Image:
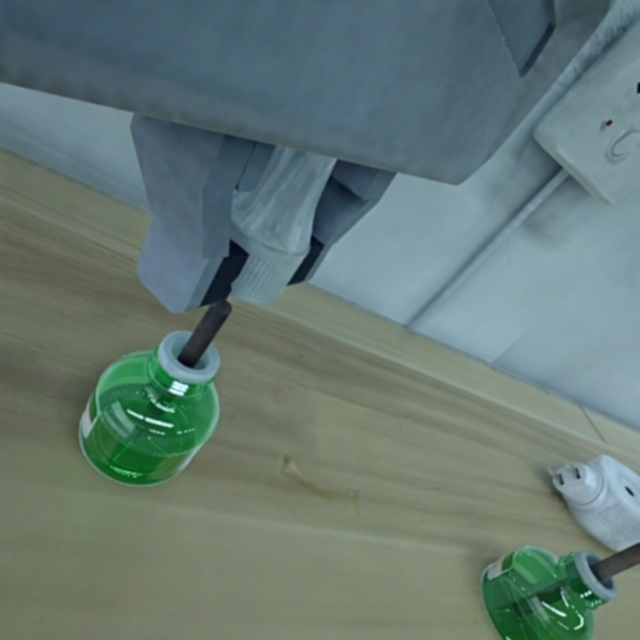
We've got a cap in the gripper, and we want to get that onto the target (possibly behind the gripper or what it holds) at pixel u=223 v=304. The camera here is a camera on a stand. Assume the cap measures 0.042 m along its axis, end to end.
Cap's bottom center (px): [236, 269]
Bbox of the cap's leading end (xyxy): [187, 235, 280, 305]
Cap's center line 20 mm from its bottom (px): [271, 212]
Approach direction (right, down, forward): [-0.55, 0.67, 0.49]
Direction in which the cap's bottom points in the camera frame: [-0.55, 0.68, 0.49]
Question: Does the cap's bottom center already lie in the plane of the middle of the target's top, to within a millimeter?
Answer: No
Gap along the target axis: 18.0 mm
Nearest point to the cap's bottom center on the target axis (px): [249, 263]
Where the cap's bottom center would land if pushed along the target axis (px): [209, 312]
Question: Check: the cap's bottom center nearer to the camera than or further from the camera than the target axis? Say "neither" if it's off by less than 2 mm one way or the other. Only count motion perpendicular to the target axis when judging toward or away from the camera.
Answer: Nearer
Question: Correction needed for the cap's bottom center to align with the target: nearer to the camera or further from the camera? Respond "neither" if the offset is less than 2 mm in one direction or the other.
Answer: Further
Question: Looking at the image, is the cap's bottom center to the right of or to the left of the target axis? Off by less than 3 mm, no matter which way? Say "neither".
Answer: neither
